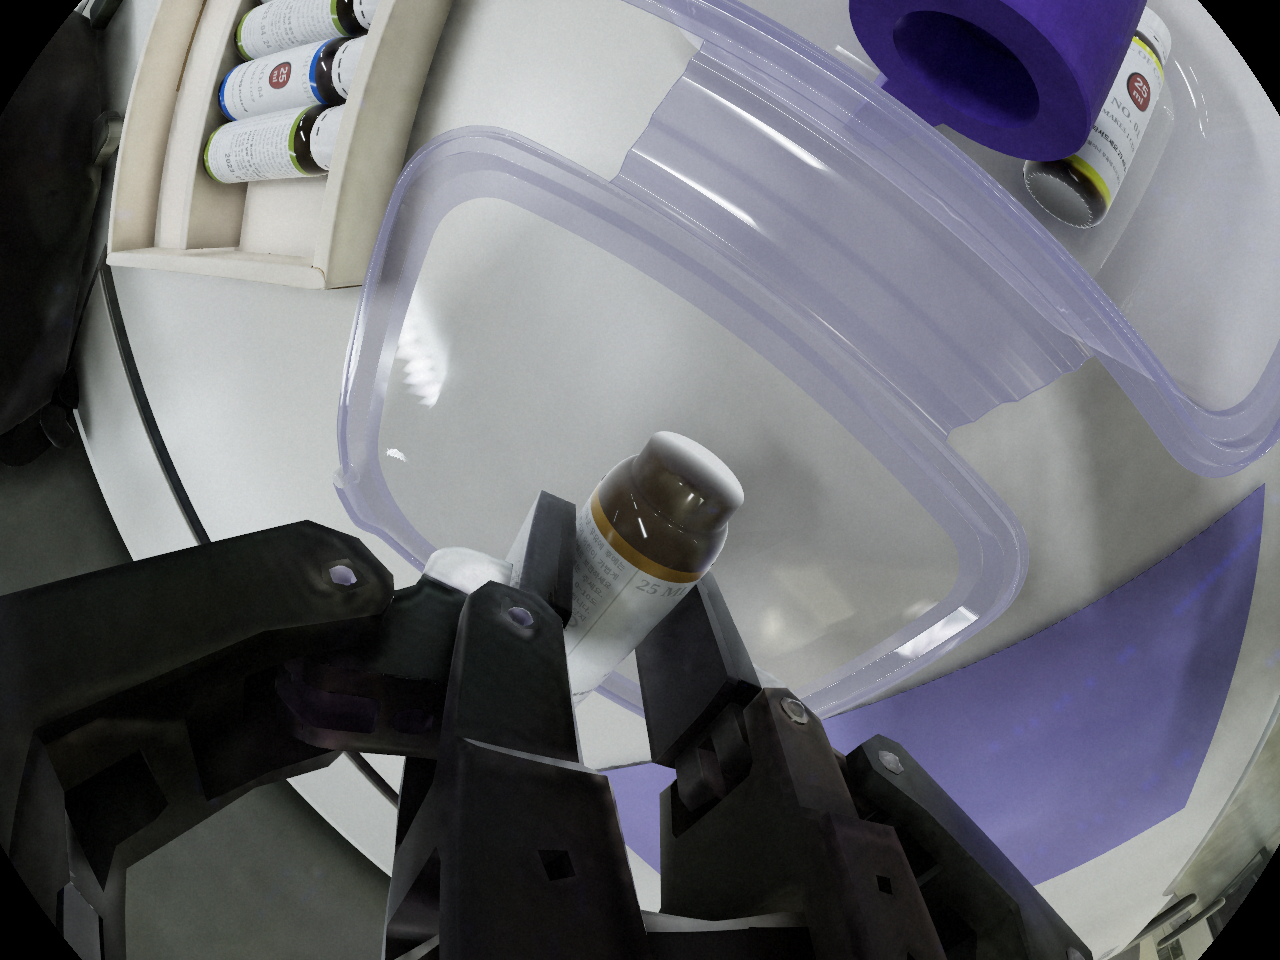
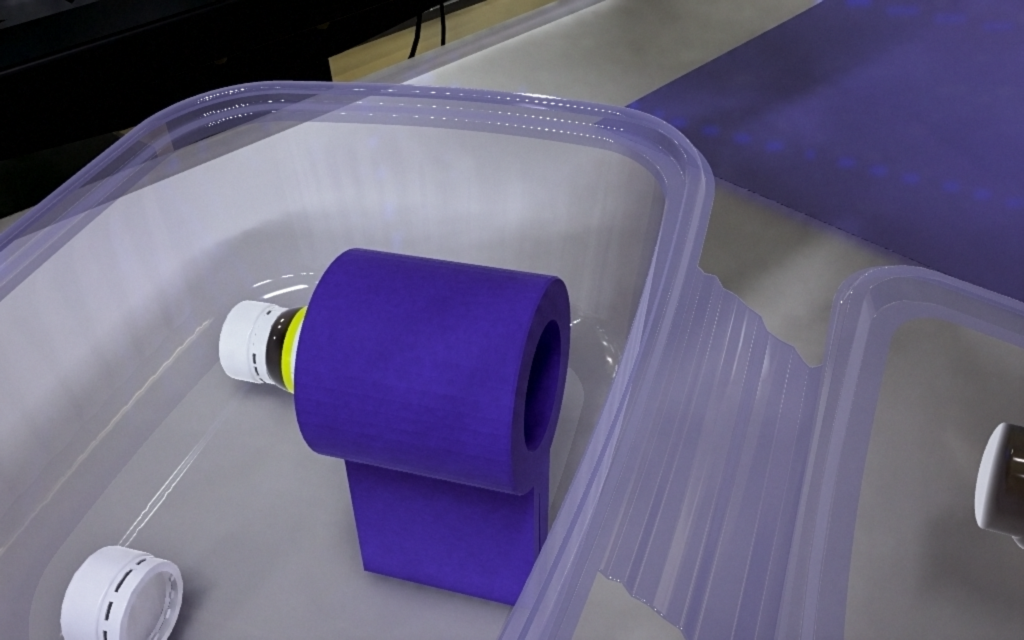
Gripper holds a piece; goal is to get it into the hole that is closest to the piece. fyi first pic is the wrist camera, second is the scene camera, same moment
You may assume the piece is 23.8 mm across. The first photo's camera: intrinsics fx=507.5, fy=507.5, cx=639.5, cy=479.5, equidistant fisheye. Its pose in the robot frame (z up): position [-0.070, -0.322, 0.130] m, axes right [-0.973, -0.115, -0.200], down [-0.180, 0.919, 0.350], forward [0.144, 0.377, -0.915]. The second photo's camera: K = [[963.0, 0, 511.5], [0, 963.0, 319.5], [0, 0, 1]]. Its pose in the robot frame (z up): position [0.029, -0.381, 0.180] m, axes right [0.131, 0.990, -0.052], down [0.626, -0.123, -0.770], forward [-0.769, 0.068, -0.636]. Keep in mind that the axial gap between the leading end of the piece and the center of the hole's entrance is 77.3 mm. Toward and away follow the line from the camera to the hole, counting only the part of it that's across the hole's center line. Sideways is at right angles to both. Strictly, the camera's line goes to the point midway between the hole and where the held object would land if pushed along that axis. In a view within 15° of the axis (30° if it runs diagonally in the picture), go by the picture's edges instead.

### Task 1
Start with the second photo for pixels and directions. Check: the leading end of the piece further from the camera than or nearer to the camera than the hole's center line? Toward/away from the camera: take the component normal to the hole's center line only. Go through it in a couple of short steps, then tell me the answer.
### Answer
The second photo: leading end at x=993, y=475, hole at x=543, y=385
The first photo: leading end at x=698, y=468, hole at x=965, y=71
Let g be the gap along the axis, d the offset away from the second photo's camera, and s the offset downward in the second photo
s ≈ 1.8 mm
In the second photo it looks 76.0 mm out along the axis: 0.98 g + 0.22 d = 76.0
In the first photo it looks 0.3 mm across the axis (right is positive): 0.62 d - 0.78 s = 0.3
Solving: g = 76.9 mm, d = 2.7 mm
=> Further

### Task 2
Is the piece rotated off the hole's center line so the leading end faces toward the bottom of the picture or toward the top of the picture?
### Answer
Up

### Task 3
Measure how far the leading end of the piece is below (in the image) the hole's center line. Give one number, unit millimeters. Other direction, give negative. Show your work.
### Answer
Leading end at x=993, y=475, hole at x=543, y=385
Gap along the axis ≈ 77.3 mm
Pushed straight in, it lands at x=544, y=396
Its miss has a component of 9.8 px toward the bottom of the picture
Scale that way ≈ 5.4 px/mm
Offset = 9.8 / 5.4 = 1.8 mm
=> 1.8
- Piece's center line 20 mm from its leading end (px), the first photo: x=635, y=550
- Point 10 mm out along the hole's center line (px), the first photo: x=938, y=113
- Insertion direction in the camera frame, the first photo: [0.51, -0.76, -0.40]
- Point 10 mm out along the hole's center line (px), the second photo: x=596, y=395
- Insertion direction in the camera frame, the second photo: [-0.95, -0.15, 0.26]
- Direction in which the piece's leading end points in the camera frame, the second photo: [-0.95, -0.22, 0.22]
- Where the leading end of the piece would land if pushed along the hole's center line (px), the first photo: x=960, y=81
